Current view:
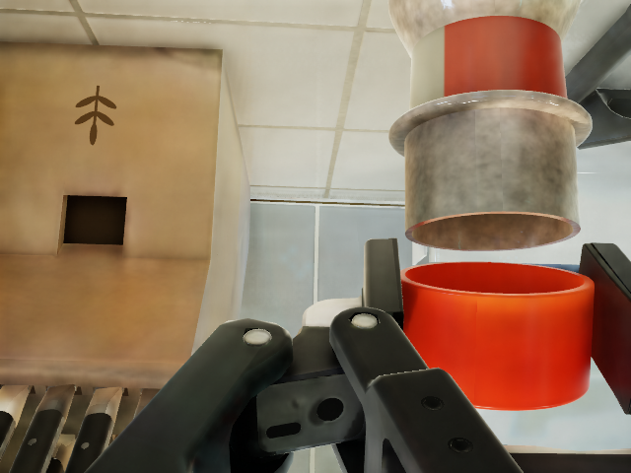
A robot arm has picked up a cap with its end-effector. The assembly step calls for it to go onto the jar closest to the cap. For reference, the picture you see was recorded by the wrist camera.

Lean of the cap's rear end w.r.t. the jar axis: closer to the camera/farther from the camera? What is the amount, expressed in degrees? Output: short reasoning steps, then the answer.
If it were straight, the cap would be seen about 80° from end-on
It's seen about 100° from end-on
Its rear end leans 100 - 80 = 20° farther from the camera, so its leading end points closer to the camera
=> 20 degrees farther
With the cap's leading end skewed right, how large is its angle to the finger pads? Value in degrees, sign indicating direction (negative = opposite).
-1
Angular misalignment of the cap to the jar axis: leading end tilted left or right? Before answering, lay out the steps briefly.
Leading end at (492, 276)
20 mm back along its center line: (489, 363)
If it were straight, that would be at (495, 367)
The difference has a component of 5.6 px left
At about 4.66 px/mm, that's 5.6 / 4.66 = 1.2 mm
Its rear end leans asin(1.2 / 20) = 3° that way, so its leading end points right
=> Right
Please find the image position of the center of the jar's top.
(490, 233)
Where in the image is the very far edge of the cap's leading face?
(493, 261)
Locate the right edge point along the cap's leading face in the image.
(593, 280)
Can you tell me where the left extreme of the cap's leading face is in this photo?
(396, 272)
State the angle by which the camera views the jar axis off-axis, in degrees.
77
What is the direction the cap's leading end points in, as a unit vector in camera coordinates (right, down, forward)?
[0.00, -0.99, -0.12]
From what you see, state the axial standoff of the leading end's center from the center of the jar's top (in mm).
9.0
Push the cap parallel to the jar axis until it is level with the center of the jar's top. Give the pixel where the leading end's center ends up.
(490, 236)
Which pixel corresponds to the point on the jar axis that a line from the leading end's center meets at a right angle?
(491, 273)
